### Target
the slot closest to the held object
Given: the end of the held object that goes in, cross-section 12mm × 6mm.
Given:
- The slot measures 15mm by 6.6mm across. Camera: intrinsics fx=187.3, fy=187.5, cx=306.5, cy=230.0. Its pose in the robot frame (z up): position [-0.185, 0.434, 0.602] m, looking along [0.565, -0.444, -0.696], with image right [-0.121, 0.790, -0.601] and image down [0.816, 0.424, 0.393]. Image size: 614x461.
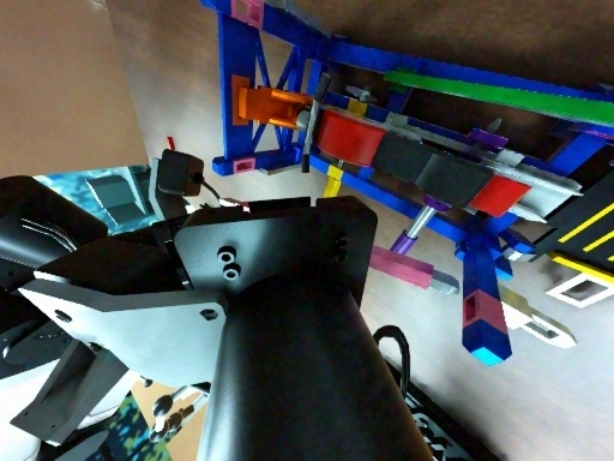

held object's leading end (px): (458, 287)
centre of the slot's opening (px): (470, 308)
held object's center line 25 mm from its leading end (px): (408, 269)
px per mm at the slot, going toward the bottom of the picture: 1.9
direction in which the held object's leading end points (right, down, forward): [0.82, 0.30, -0.49]
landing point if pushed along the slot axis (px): (479, 300)
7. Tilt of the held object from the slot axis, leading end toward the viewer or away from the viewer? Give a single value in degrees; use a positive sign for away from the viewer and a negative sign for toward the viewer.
-6.8
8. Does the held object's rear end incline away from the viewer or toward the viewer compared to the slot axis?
away
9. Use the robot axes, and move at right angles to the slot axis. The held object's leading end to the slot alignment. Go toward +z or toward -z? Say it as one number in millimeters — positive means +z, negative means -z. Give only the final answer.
1.4
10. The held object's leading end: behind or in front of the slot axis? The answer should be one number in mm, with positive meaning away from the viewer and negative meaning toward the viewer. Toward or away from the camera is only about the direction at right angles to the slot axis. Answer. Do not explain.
-2.2
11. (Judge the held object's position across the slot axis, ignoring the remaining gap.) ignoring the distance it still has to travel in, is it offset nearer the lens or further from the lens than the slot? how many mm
nearer the lens, 2.2 mm
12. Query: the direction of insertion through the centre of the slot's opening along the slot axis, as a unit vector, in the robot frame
[0.14, 0.99, 0.00]
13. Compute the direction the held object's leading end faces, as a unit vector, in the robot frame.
[-0.13, 0.99, -0.03]
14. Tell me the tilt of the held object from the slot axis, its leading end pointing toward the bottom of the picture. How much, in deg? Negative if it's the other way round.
-13.7
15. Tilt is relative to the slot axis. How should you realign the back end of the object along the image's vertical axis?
Tilt it up
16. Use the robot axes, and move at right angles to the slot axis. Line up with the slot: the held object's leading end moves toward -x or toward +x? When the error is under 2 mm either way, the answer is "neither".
+x
